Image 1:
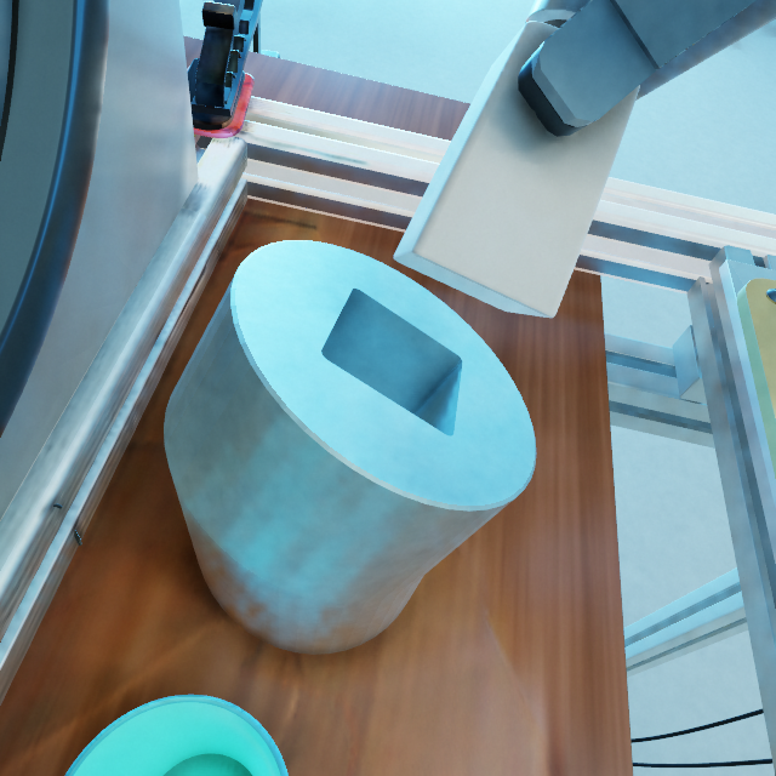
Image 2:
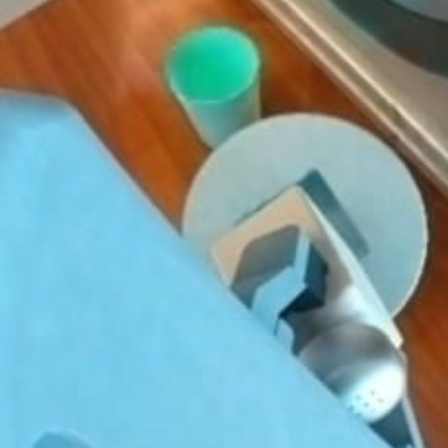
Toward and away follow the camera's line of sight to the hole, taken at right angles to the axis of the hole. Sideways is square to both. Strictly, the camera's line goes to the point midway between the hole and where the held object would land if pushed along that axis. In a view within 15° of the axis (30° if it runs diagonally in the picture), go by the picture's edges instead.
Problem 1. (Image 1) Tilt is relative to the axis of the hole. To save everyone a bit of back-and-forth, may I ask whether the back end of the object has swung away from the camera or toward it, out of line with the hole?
Away

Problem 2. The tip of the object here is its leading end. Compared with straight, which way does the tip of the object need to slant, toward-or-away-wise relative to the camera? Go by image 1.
Away from the camera

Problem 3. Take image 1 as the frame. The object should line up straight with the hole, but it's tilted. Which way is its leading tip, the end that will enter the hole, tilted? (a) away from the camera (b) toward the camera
b

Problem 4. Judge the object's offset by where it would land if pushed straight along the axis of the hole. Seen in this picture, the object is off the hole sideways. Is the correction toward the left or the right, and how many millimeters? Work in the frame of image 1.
Toward the left, 2 mm

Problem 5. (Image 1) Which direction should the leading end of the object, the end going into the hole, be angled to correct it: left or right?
left

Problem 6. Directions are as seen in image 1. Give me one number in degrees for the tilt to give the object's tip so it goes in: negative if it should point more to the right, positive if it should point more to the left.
+15.3°
